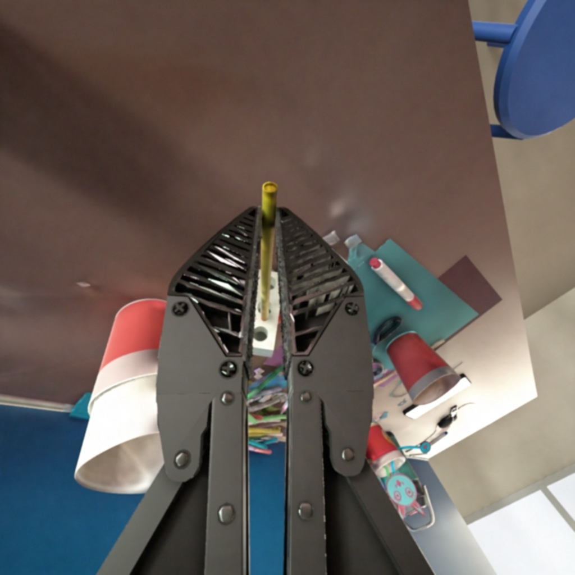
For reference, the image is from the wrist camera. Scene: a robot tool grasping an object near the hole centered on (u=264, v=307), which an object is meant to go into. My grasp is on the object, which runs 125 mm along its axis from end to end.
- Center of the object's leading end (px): (264, 317)
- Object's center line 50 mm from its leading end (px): (265, 284)
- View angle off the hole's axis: 18°
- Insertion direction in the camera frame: [-0.10, 0.37, 0.92]
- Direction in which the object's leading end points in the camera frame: [-0.08, 0.49, 0.87]
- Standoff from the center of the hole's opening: 0.6 mm
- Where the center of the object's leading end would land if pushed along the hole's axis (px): (264, 317)
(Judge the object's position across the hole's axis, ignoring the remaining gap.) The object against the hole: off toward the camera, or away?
toward the camera
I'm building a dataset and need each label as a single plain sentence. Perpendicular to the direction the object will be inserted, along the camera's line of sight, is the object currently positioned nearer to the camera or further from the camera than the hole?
It is positioned nearer to the camera.
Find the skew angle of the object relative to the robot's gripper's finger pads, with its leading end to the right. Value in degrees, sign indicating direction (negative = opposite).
-2
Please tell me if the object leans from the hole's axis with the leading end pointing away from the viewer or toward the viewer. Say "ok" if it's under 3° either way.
Toward
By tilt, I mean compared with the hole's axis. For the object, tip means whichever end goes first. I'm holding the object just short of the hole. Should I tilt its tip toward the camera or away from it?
Away from the camera.
